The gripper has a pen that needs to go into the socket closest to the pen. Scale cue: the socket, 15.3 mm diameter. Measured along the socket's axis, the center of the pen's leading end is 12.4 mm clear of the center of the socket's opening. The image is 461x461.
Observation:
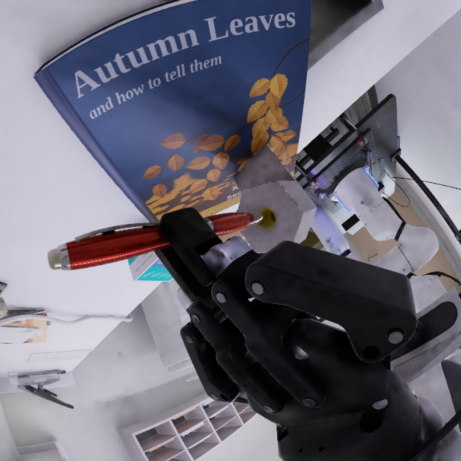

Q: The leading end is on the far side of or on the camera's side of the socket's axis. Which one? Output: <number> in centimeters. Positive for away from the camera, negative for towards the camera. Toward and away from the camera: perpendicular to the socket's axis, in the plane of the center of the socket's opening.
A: -0.29

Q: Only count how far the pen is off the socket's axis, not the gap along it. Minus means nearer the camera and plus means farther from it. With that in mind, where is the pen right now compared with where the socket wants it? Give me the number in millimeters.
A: -2.9 mm

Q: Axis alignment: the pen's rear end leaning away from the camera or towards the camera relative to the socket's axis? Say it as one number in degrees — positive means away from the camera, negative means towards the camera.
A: 7

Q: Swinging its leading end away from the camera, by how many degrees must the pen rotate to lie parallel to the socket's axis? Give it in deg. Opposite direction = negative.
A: 7

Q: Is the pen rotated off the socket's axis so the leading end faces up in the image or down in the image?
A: Down

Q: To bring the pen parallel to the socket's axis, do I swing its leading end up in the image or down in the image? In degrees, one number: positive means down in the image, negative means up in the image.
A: -3

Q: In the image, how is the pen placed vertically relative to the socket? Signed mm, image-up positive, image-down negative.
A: +2.2 mm

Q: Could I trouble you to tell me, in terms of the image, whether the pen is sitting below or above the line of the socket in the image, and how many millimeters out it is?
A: Above, 2.2 mm
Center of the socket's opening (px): (266, 218)
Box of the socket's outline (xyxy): [257, 208, 275, 228]
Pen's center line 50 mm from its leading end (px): (210, 226)
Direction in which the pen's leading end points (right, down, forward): [0.67, -0.15, 0.73]
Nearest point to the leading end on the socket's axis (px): (258, 220)
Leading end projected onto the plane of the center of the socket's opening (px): (268, 214)
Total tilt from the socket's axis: 7 deg
